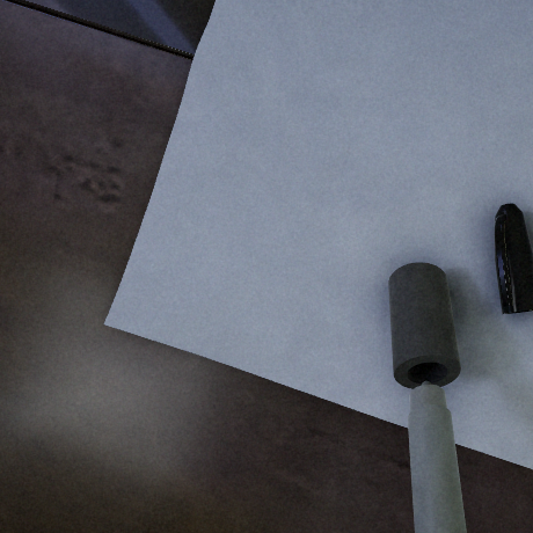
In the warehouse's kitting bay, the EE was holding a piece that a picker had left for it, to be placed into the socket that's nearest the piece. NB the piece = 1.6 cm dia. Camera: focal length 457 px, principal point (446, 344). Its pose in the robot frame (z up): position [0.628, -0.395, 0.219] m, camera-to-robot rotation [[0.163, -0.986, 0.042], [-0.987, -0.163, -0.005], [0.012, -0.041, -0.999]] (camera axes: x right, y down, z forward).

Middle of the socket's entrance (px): (427, 373)
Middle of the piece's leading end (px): (426, 381)
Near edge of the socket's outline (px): (426, 362)
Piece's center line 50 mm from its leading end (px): (437, 508)
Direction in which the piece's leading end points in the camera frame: [-0.10, -0.74, 0.67]
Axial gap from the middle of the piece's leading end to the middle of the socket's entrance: 6.0 mm
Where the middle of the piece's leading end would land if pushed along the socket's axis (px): (424, 368)

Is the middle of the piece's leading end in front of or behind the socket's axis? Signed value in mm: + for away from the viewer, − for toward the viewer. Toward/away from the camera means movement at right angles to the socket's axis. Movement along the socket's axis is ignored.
-3.7

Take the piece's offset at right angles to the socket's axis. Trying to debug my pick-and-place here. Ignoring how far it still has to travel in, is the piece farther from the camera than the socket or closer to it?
Closer

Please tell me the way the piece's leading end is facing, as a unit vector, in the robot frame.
[0.74, 0.22, -0.64]

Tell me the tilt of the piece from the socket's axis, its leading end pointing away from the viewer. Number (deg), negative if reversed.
8

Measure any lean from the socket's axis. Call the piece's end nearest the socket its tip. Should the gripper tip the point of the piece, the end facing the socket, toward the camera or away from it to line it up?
Toward the camera

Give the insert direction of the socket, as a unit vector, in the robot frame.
[0.81, 0.24, -0.53]

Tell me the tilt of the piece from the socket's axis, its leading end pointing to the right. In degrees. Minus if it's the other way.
0
